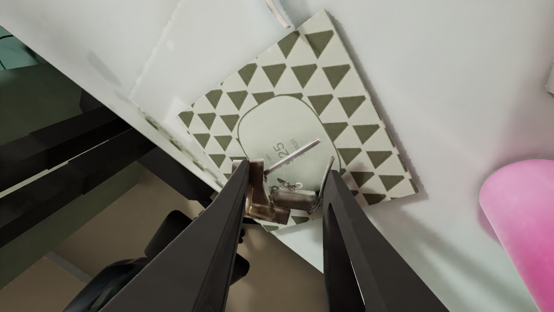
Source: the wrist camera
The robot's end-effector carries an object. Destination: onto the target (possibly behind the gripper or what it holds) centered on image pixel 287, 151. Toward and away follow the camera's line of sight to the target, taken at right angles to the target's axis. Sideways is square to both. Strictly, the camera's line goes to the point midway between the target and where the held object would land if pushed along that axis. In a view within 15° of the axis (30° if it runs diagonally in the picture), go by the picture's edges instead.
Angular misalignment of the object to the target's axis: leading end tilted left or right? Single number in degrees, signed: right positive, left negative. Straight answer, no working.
-12.9
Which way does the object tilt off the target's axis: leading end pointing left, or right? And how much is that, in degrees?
Left, 12.9 degrees
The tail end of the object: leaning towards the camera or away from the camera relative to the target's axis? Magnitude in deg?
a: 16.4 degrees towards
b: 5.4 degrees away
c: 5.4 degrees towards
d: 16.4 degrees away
c
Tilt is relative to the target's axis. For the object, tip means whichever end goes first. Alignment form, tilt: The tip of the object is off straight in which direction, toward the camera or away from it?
The tip is off straight by 5.4° away from the camera.
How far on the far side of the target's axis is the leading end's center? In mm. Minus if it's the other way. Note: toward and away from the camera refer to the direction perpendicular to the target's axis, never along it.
12.8
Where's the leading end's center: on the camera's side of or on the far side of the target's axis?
Far side
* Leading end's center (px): (277, 185)
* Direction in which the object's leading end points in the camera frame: [0.04, -0.50, 0.86]
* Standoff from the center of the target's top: 12.9 mm
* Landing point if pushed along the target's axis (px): (284, 171)
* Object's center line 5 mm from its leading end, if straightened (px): (274, 191)
